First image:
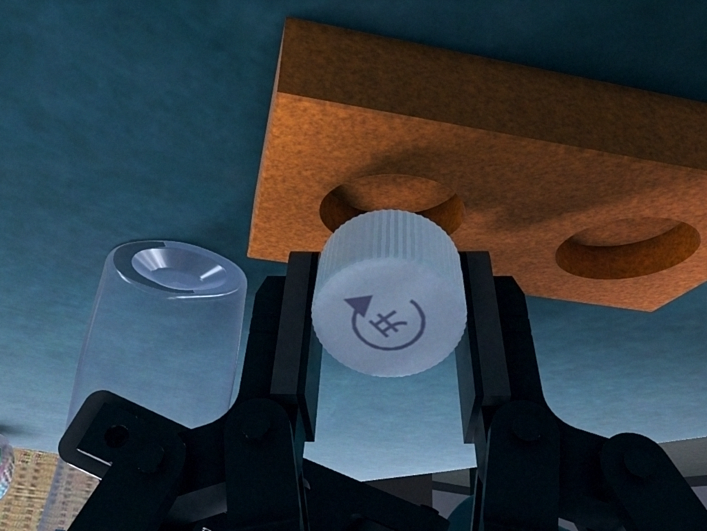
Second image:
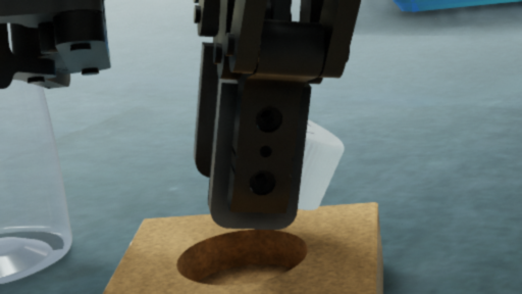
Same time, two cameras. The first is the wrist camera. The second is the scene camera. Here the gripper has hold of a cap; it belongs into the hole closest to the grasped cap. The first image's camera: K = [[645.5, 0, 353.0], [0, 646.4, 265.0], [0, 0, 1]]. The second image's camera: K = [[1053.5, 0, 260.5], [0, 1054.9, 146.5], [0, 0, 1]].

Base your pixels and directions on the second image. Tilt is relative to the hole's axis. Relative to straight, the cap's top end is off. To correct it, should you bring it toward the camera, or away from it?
toward
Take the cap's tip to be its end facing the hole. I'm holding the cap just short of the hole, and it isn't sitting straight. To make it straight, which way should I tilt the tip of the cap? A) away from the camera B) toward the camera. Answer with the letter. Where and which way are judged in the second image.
A
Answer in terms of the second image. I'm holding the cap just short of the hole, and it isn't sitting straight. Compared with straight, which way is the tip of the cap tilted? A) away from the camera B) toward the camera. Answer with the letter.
B
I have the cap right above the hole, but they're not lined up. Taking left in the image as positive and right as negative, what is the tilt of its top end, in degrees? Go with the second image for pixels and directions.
-30.5°
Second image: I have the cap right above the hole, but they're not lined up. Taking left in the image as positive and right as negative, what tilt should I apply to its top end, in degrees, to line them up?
30.5°
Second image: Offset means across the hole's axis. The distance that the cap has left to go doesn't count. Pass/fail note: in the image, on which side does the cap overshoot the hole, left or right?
Right
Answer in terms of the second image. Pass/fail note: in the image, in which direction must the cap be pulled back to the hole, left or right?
Left
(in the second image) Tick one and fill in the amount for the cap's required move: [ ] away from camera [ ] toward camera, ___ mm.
Toward camera, 1.2 mm
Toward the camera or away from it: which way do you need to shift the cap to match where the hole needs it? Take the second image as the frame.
Toward
